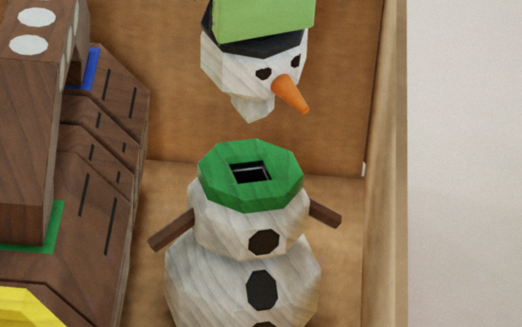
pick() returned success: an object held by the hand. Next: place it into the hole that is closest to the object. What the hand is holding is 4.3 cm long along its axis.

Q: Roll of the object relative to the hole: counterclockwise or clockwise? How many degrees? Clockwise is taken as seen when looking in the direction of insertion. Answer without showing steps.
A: 16° counterclockwise
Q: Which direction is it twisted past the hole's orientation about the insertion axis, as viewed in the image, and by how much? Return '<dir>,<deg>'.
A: counterclockwise,16
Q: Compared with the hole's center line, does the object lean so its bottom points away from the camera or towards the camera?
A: Away
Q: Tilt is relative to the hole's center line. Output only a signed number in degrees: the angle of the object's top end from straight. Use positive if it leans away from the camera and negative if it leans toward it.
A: -9
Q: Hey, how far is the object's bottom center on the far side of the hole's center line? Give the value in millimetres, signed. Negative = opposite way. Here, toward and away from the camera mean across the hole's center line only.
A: 3
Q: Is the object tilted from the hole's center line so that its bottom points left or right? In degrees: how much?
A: 2° right
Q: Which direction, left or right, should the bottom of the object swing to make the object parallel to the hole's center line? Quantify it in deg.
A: 2° left
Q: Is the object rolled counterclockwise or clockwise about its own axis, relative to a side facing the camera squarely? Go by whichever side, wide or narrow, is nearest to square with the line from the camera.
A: Counterclockwise
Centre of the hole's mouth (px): (250, 168)
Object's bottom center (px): (252, 113)
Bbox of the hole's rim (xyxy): [225, 154, 276, 182]
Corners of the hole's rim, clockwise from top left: (225, 158), (264, 154), (276, 177), (236, 182)
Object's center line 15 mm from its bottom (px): (253, 68)
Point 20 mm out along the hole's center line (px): (256, 102)
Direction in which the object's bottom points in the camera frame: [-0.04, 0.72, 0.69]
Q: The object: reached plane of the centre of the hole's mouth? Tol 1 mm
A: No
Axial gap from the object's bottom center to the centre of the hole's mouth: 15 mm
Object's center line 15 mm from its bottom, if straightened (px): (255, 63)
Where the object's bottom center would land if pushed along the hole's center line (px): (248, 161)
